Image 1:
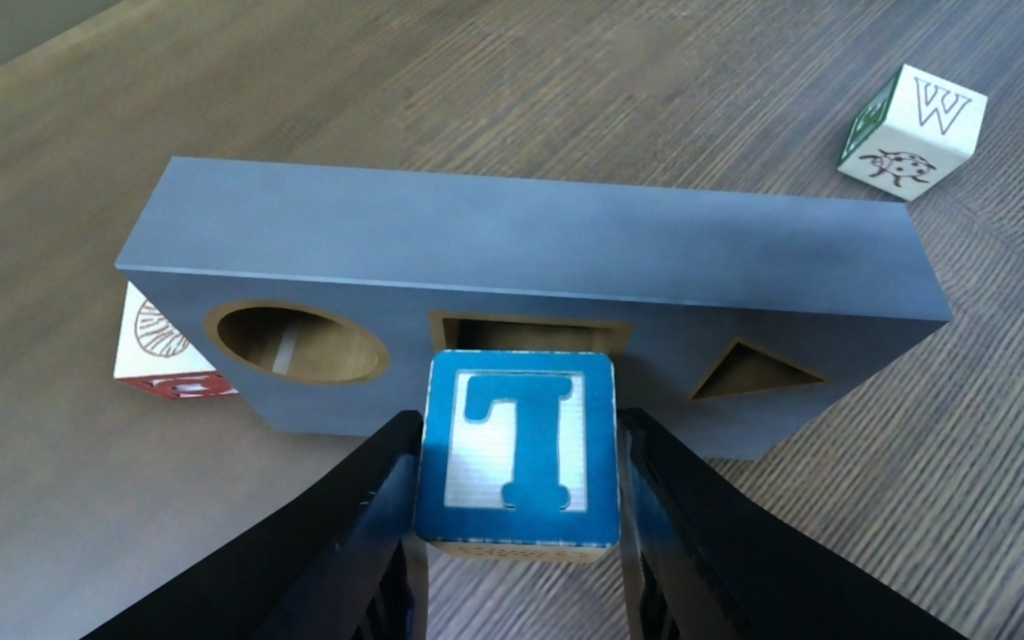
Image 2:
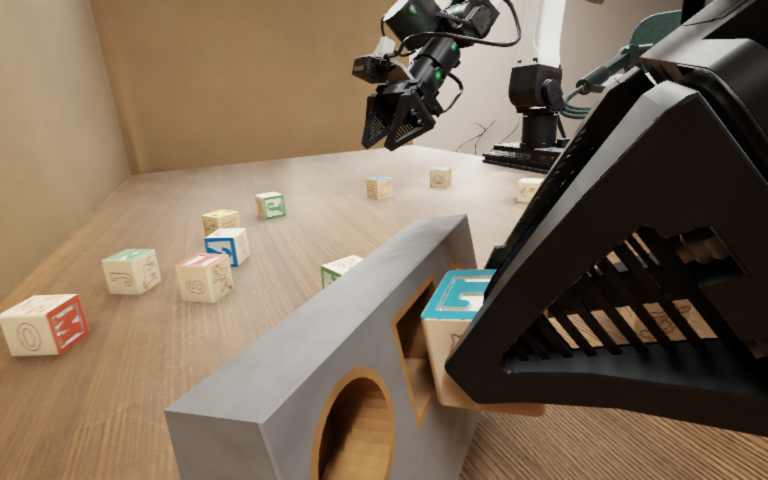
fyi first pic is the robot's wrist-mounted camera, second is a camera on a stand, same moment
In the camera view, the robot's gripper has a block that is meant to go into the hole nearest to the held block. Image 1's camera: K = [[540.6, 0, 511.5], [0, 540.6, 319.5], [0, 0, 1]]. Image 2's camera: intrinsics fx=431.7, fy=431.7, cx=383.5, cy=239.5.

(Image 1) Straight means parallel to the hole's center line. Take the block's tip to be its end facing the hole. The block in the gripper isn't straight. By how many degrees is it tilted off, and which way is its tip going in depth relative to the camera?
3°, tip toward the camera
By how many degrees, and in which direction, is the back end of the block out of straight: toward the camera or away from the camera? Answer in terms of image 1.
3°, away from the camera
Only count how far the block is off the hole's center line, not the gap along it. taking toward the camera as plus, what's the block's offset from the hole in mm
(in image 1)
+4.1 mm
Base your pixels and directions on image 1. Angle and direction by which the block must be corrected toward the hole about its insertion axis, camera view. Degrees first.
5° clockwise
